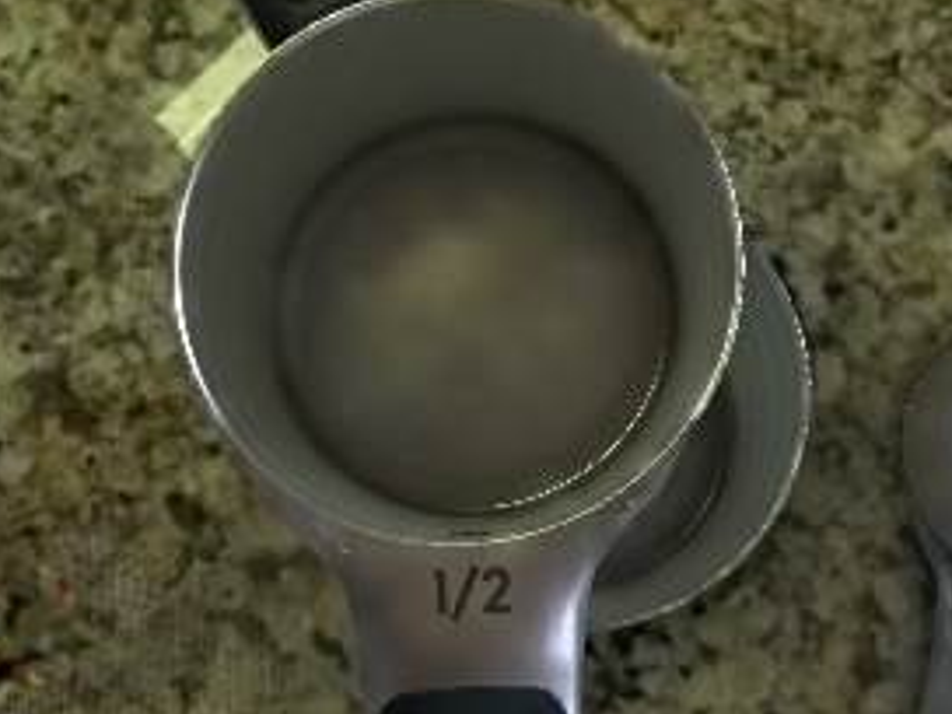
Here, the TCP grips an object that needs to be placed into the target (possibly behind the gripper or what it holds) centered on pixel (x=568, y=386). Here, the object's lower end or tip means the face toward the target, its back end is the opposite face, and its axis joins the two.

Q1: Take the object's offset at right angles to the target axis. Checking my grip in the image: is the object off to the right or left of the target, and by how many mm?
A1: Left, 15.8 mm

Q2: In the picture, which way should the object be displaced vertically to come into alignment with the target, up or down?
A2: Down

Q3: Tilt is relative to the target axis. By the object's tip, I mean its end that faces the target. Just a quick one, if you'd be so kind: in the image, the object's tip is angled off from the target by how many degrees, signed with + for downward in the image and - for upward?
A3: -2.7°

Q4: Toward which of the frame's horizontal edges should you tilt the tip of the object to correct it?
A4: Toward the bottom edge
